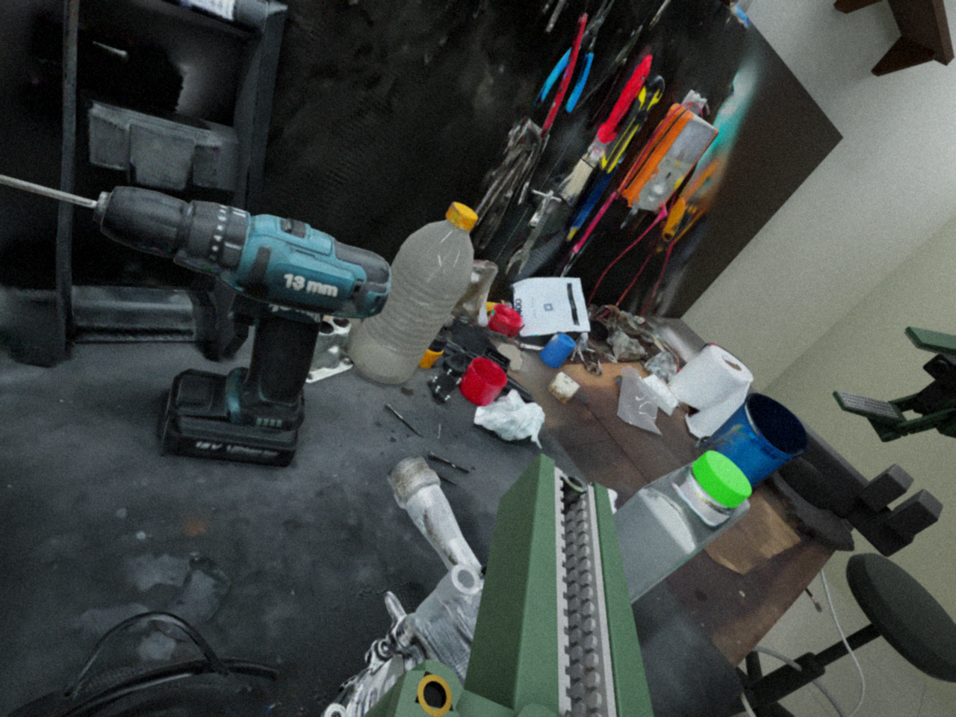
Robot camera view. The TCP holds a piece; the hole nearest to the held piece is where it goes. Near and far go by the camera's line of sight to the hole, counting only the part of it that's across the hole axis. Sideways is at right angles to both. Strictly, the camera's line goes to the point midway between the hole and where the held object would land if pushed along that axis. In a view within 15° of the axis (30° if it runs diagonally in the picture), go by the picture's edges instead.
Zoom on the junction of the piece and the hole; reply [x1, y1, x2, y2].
[420, 530, 520, 630]
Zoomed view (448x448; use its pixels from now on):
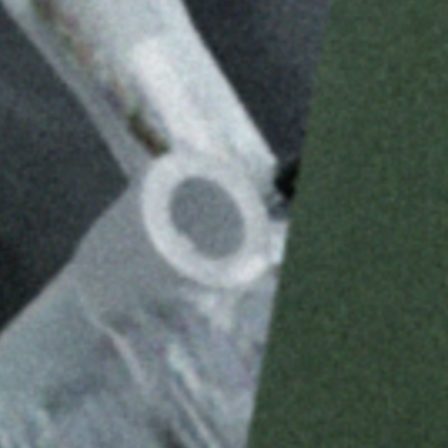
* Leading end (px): (302,198)
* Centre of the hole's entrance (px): (208,216)
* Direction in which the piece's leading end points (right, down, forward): [-0.50, 0.72, 0.47]
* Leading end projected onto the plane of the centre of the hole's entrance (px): (220,282)
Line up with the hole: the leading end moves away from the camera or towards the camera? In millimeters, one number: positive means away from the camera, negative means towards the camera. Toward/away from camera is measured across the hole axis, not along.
3.5
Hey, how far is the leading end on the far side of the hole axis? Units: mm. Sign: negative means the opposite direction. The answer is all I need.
-3.5
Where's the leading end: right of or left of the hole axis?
Right
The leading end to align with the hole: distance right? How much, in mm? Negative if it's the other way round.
-4.1
